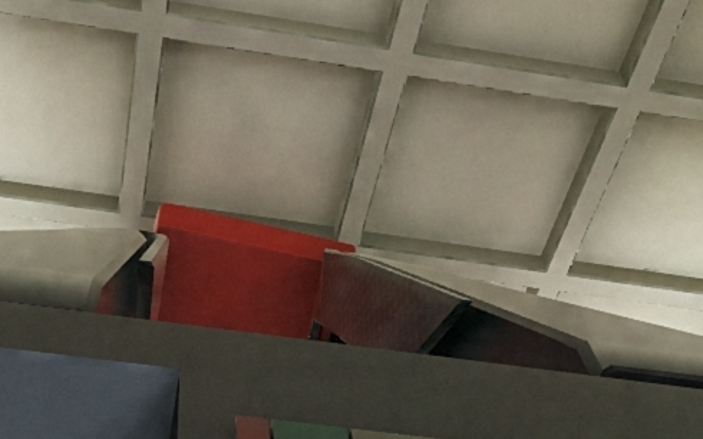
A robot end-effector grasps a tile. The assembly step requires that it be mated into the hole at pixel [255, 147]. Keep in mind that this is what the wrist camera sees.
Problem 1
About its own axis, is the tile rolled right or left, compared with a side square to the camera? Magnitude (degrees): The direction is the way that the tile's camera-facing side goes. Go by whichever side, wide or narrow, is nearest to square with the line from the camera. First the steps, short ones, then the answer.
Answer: Across its leading end, its midline runs from (139, 274) to (326, 314)
Square to the camera, that would run from (137, 292) to (330, 298)
So it's rolled about 14° right
Answer: Right, 14 deg

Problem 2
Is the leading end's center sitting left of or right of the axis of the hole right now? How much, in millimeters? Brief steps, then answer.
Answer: Leading end at (234, 295), hole at (255, 147)
Gap along the axis ≈ 9.7 mm
Pushed straight in, it lands at (236, 249)
Its miss has a component of 16.1 px left
Scale that way ≈ 7.56 px/mm
Offset = 16.1 / 7.56 = 2.1 mm
Answer: Left, 2.1 mm

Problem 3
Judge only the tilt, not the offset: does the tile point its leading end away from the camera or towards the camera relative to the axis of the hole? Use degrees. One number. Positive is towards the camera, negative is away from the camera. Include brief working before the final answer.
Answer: Leading end at (234, 295)
10 mm back along its center line: (232, 349)
If it were straight, that would be at (231, 348)
The difference has a component of 0.9 px away from the camera
At about 5.88 px/mm, that's 0.9 / 5.88 = 0.2 mm
Its rear end leans asin(0.2 / 10) = 1° that way, so its leading end points towards the camera
Answer: +1

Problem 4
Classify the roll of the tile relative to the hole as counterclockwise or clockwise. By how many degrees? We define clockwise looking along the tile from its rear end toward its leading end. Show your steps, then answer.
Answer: Across its leading end, its midline runs from (139, 274) to (326, 314)
Matched to the hole, that would run from (137, 282) to (328, 307)
So it's rolled about 6° clockwise
Answer: Clockwise, 6 deg

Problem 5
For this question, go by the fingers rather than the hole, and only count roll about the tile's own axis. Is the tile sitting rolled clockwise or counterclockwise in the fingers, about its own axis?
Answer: Clockwise

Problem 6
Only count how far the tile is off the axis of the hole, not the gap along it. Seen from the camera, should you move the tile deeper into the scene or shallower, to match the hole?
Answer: Shallower

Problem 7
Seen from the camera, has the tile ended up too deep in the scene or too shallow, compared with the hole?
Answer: Too deep

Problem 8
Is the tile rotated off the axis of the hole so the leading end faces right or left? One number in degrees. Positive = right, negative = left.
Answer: -1
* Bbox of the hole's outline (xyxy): [141, 38, 381, 242]
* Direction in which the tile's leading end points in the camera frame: [0.01, -0.66, 0.75]
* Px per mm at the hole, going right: 7.8
